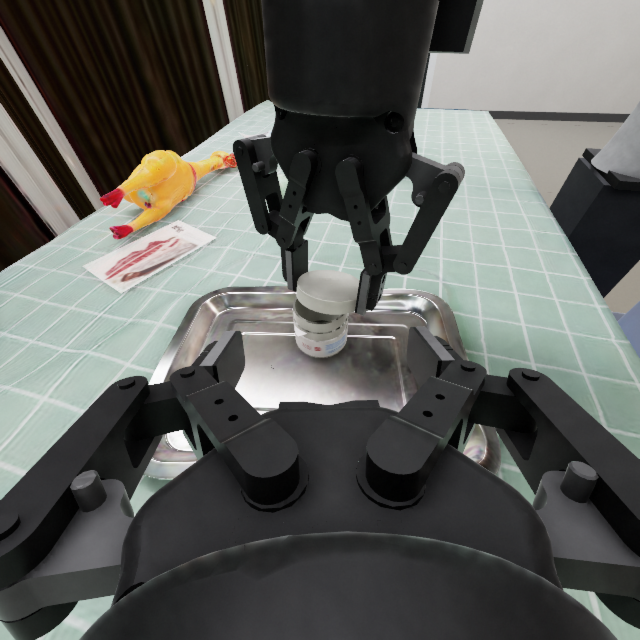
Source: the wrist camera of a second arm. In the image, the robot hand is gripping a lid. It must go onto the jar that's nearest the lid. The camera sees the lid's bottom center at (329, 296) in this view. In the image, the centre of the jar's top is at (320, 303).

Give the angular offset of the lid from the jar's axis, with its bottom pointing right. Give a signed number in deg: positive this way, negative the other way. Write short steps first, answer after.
Bottom at (329, 296)
10 mm back along its center line: (331, 285)
If it were straight, that would be at (329, 287)
The difference has a component of 1.6 px right
At about 1.28 px/mm, that's 1.6 / 1.28 = 1.2 mm
Its rear end leans asin(1.2 / 10) = 7° that way, so its bottom points left
Answer: -7
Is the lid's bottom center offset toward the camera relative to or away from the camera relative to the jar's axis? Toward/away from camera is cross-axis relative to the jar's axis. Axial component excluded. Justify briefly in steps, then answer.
Bottom at (329, 296), jar at (320, 303)
Gap along the axis ≈ 10.3 mm
Pushed straight on, it lands at (329, 305)
Its miss has a component of 2.0 px toward the camera
Scale that way ≈ 0.84 px/mm
Offset = 2.0 / 0.84 = 2.4 mm
Answer: Toward
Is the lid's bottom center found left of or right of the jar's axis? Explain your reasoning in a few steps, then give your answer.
Bottom at (329, 296), jar at (320, 303)
Gap along the axis ≈ 10.3 mm
Pushed straight on, it lands at (329, 305)
Its miss has a component of 9.2 px right
Scale that way ≈ 1.2 px/mm
Offset = 9.2 / 1.2 = 7.7 mm
Answer: Right
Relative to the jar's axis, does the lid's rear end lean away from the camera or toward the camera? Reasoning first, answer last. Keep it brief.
If it were straight, the lid would be seen about 48° from end-on
It's seen about 61° from end-on
Its rear end leans 61 - 48 = 13° away from the camera, so its bottom points toward the camera
Answer: Away
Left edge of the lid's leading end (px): (296, 293)
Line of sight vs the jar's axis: 46°
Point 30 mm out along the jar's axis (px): (319, 275)
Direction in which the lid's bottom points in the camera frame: [-0.10, 0.82, 0.56]
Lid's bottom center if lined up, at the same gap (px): (320, 294)
